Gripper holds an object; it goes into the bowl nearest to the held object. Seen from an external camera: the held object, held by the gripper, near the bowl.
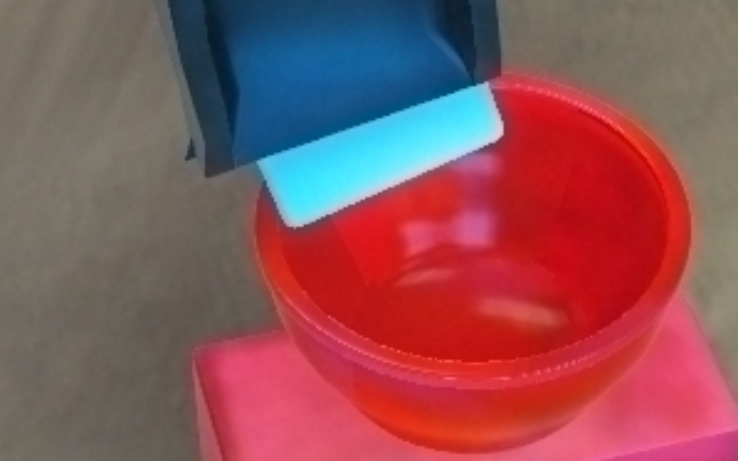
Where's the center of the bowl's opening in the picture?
(474, 214)

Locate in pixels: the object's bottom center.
(372, 134)

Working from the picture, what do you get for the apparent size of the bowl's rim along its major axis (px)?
392

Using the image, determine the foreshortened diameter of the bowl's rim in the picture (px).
276

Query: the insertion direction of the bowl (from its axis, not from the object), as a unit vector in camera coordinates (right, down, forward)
[-0.04, 0.70, 0.72]

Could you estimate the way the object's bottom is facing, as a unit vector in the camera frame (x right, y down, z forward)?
[0.29, 0.77, 0.56]

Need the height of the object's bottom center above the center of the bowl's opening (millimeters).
14

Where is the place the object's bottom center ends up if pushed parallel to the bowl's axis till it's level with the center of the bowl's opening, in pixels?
(374, 228)

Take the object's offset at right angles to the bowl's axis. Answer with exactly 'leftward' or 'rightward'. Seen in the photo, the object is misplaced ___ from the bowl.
leftward

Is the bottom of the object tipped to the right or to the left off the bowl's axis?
right

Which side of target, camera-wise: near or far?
Near.

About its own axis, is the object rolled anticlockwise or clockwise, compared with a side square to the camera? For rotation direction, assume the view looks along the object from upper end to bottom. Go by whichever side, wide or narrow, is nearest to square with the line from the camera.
anticlockwise

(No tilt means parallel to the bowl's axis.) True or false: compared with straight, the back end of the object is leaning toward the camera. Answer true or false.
false

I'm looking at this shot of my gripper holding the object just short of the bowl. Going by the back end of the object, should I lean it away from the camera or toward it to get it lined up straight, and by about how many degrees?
Toward the camera, 11°
